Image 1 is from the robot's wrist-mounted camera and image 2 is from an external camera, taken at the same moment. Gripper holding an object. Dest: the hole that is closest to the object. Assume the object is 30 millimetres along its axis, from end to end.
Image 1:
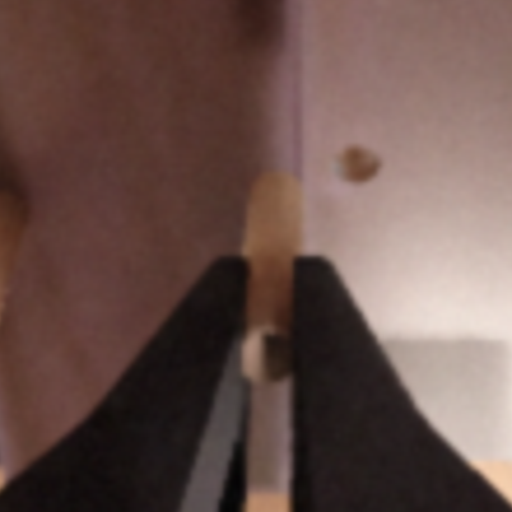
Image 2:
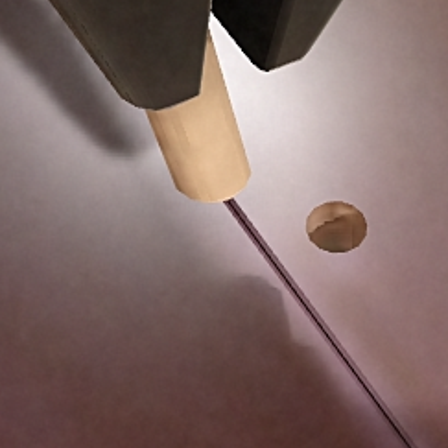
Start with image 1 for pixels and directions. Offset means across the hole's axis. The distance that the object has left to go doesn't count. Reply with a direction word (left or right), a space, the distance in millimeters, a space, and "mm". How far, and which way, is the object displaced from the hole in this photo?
left 8.3 mm

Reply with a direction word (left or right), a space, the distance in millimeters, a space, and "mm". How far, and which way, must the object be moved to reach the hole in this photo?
right 8.3 mm

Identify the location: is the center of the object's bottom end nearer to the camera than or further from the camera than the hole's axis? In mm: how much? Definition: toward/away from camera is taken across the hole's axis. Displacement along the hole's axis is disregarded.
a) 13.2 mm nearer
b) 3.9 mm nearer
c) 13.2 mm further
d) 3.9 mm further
b

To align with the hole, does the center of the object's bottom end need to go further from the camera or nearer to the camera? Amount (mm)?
Further, 3.9 mm

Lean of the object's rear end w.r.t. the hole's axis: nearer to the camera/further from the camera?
Nearer

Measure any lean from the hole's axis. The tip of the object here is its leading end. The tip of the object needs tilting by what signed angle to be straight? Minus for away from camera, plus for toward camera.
+14.7°
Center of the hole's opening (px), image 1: (356, 164)
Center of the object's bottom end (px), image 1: (277, 192)
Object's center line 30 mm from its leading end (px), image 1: (267, 358)
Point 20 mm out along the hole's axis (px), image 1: (357, 295)
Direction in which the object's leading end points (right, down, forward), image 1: [-0.02, -0.28, 0.96]
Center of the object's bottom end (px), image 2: (214, 180)
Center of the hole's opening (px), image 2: (336, 227)
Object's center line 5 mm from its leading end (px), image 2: (199, 135)
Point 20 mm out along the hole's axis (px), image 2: (337, 105)
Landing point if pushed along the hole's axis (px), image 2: (227, 234)
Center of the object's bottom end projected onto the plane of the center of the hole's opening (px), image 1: (282, 134)

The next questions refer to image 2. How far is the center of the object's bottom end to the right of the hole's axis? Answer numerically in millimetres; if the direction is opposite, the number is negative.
-9.2

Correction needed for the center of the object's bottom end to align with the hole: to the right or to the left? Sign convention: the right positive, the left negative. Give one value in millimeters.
9.2
